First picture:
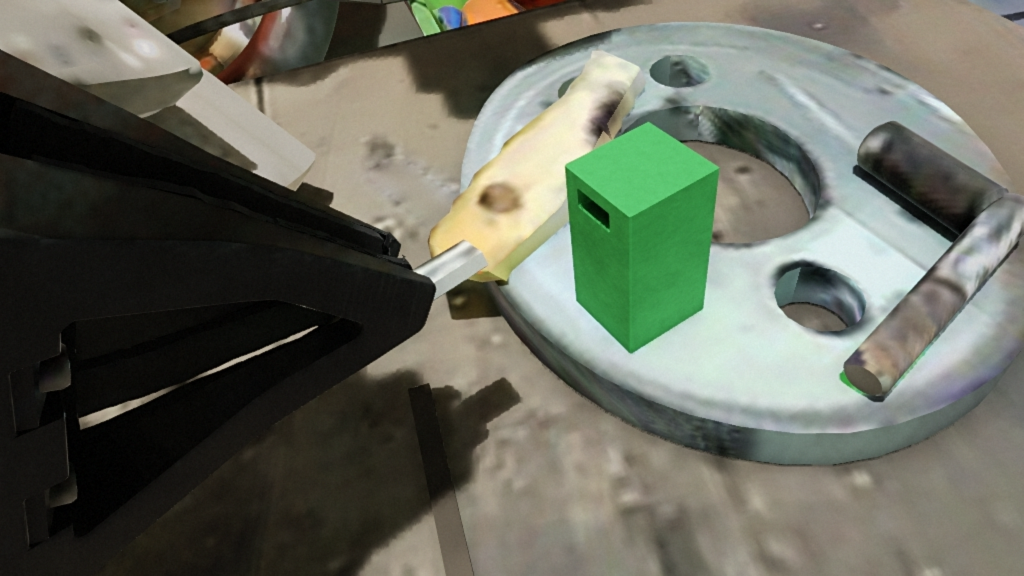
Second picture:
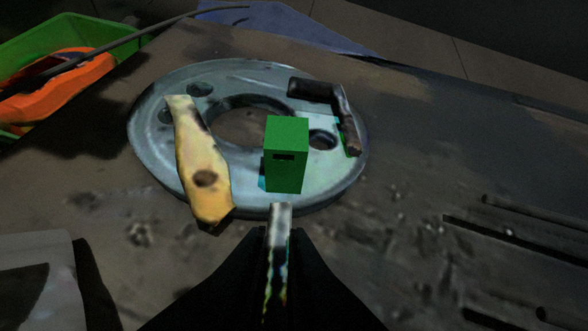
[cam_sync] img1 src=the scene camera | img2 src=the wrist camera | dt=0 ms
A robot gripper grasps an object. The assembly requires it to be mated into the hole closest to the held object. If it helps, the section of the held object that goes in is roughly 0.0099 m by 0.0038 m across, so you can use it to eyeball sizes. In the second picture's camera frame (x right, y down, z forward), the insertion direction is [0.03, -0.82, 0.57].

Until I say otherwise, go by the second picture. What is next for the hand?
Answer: Swing the object's back end 6° nearer to the camera, pivoting on its leading end. Twist it 20° clockwise, as seen from its back end. Move the object 6.3 mm further from the camera. Then slide it straight in.
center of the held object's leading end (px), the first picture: (476, 251)
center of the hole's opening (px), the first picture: (593, 210)
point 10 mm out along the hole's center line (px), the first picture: (557, 229)
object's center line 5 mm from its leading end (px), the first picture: (456, 264)
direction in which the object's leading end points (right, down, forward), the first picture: [0.82, -0.53, 0.21]
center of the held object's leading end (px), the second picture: (281, 203)
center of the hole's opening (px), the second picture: (283, 157)
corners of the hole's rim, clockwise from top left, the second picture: (272, 153), (294, 155), (293, 161), (272, 160)
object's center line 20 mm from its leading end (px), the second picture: (277, 249)
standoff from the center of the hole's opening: 30.3 mm
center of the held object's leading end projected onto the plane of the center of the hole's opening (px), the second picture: (284, 150)
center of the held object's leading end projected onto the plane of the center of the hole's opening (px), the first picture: (593, 189)

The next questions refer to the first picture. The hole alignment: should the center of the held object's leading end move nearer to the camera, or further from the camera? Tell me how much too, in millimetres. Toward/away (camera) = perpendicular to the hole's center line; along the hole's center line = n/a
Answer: 5.0 mm further

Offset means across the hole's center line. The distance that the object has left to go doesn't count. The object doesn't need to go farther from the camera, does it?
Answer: Yes, it does.
